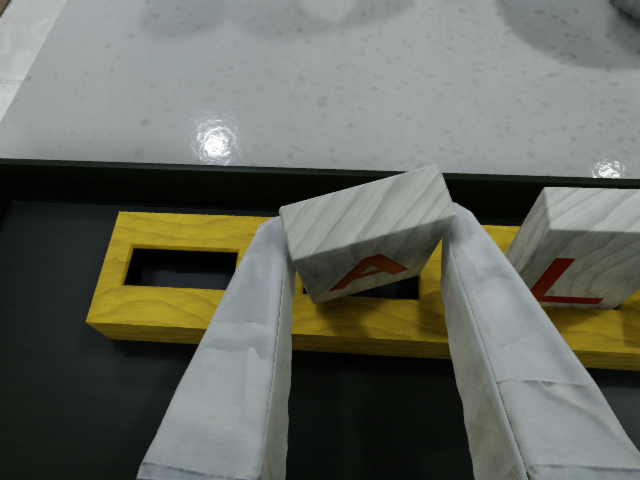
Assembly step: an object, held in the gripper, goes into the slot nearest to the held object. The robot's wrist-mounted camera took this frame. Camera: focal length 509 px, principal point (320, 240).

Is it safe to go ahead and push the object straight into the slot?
Not yet. Tilt the object's rear end 12.1° further from the camera, pivoting on its leading end. Roll it 18.8° clockwise, as seen from its rear end. Then slide it straight in.
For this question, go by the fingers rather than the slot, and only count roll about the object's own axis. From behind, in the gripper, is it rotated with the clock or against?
against
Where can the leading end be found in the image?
(361, 271)
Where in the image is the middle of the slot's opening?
(361, 275)
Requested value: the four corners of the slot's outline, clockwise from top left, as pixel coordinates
(305, 252), (419, 257), (420, 300), (301, 294)
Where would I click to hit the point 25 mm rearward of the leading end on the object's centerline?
(363, 250)
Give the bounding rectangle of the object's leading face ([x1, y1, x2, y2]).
[302, 238, 421, 305]
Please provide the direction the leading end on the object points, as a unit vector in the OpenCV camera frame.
[0.06, 0.27, 0.96]
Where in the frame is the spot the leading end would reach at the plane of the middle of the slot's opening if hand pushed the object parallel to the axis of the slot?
(361, 276)
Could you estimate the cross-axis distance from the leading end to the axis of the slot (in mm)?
0.4 mm
